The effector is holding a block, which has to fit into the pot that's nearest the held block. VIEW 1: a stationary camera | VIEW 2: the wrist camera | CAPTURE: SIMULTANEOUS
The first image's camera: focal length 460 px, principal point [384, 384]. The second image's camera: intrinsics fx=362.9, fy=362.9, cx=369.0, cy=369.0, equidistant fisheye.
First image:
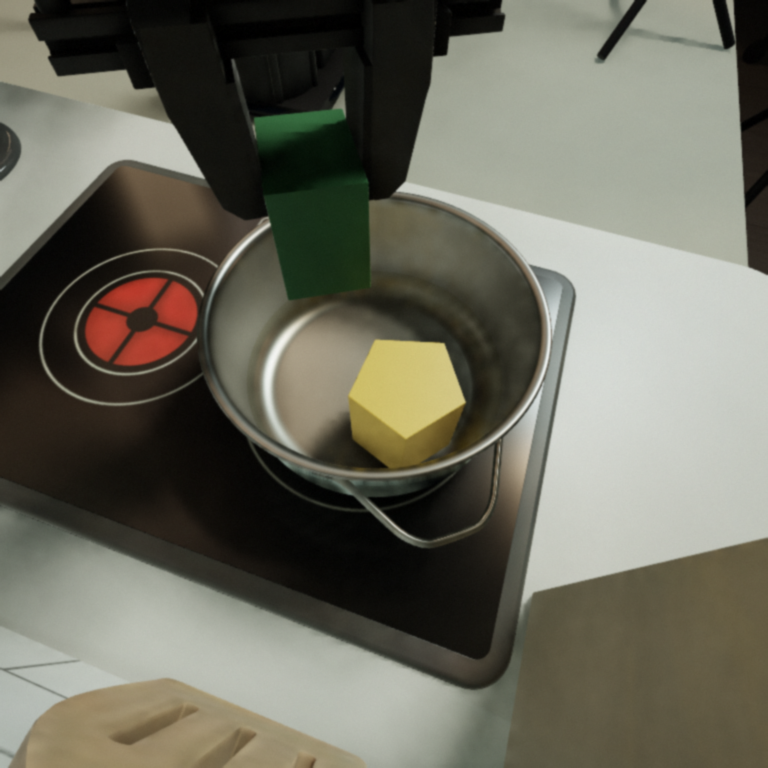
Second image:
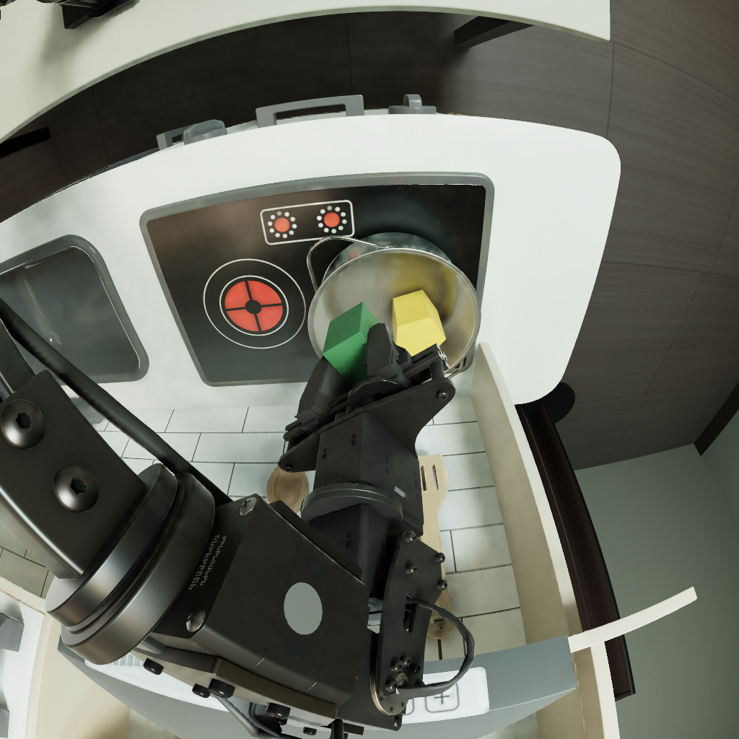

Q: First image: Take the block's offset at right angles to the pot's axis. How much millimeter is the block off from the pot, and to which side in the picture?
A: 17 mm to the left
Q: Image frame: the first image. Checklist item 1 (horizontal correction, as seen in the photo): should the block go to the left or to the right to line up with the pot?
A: Right
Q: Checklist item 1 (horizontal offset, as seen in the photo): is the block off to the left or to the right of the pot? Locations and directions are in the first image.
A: Left
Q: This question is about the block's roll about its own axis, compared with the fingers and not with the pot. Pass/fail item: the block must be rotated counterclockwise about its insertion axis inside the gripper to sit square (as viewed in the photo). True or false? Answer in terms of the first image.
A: True
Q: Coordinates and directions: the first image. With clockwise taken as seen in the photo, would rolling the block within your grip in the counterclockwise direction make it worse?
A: No
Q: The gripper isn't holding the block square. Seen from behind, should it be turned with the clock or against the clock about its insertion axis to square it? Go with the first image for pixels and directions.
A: It should be turned against the clock.
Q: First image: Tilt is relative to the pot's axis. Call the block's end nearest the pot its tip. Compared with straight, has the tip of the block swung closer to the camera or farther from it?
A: closer
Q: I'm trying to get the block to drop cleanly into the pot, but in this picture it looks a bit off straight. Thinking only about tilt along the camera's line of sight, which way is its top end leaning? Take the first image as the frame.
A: Away from the camera
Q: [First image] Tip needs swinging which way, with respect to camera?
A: Away from the camera.
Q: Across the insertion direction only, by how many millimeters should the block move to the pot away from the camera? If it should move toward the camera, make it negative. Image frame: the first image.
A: -15 mm
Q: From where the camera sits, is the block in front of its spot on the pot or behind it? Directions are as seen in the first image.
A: behind
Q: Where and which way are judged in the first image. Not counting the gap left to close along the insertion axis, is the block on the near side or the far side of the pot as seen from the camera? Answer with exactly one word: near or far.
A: far
